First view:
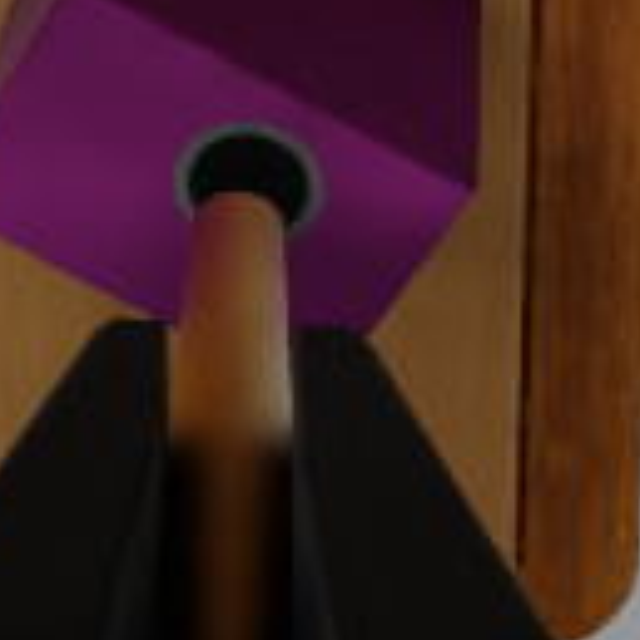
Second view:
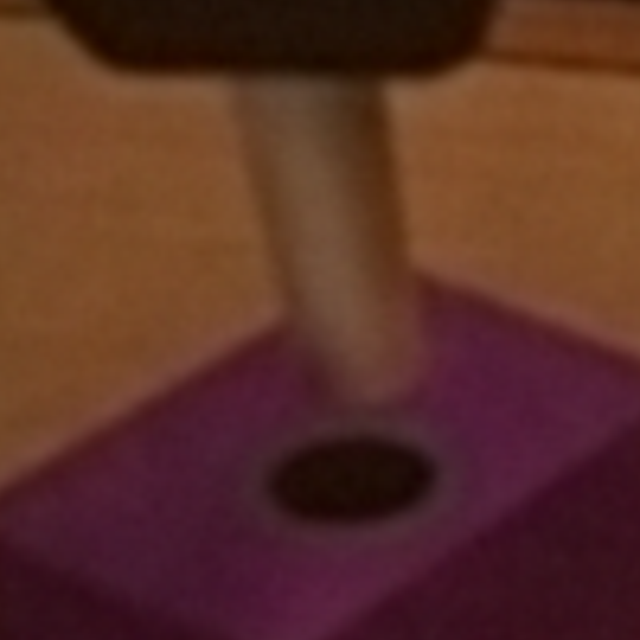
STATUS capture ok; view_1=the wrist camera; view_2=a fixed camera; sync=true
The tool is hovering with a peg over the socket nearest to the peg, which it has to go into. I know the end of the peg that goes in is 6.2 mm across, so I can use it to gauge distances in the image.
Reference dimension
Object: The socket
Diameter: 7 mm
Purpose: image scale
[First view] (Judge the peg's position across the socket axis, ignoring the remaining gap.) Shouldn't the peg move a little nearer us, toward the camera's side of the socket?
No

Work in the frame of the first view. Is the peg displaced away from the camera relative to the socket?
No

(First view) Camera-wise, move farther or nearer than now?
Farther

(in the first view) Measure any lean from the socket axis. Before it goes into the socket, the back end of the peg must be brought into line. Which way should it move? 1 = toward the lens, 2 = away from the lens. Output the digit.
1

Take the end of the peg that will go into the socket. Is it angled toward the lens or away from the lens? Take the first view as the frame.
Toward the lens

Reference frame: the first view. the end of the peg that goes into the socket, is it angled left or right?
left
